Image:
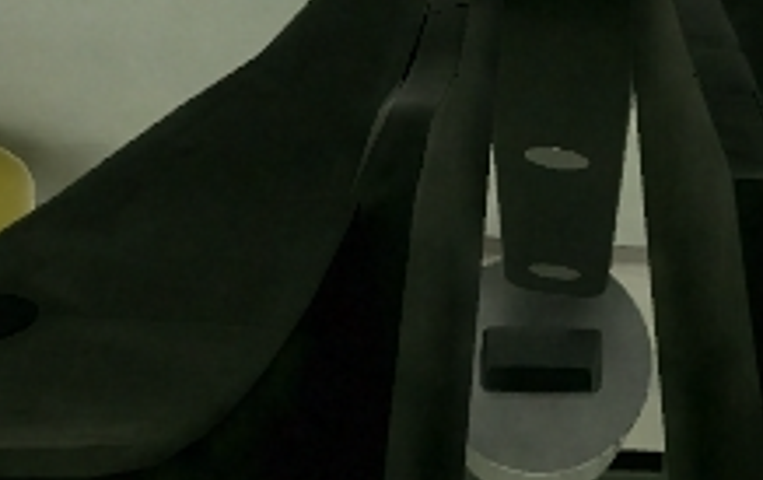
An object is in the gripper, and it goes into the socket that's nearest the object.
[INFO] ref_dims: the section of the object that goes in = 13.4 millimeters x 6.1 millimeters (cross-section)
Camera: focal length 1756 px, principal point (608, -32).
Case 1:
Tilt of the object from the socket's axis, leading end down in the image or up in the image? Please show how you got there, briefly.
Leading end at (557, 275)
50 mm back along its center line: (562, 157)
If it were straight, that would be at (567, 184)
The difference has a component of 27.6 px up in the image
At about 9.51 px/mm, that's 27.6 / 9.51 = 2.9 mm
Its rear end leans asin(2.9 / 50) = 3° that way, so its leading end points down in the image
Answer: down
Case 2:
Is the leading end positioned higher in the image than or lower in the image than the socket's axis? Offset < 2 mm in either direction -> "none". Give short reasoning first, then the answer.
Leading end at (557, 275), socket at (541, 359)
Gap along the axis ≈ 1.2 mm
Pushed straight in, it lands at (557, 277)
Its miss has a component of 82.7 px up in the image
Scale that way ≈ 7.82 px/mm
Offset = 82.7 / 7.82 = 10.6 mm
Answer: higher
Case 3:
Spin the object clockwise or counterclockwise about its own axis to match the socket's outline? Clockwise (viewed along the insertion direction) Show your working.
Across its leading end, its midline runs from (525, 270) to (589, 280)
Matched to the socket, that would run from (525, 274) to (589, 276)
So it's rolled about 7° clockwise
Answer: counterclockwise
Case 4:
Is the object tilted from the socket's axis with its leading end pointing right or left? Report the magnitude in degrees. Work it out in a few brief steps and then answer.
Leading end at (557, 275)
50 mm back along its center line: (562, 157)
If it were straight, that would be at (567, 184)
The difference has a component of 5.6 px left
At about 9.72 px/mm, that's 5.6 / 9.72 = 0.6 mm
Its rear end leans asin(0.6 / 50) = 1° that way, so its leading end points right
Answer: right, 1 degree
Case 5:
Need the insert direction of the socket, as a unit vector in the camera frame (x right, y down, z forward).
[-0.05, 0.35, 0.94]
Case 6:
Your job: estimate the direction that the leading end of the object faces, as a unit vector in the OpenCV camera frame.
[-0.04, 0.40, 0.91]
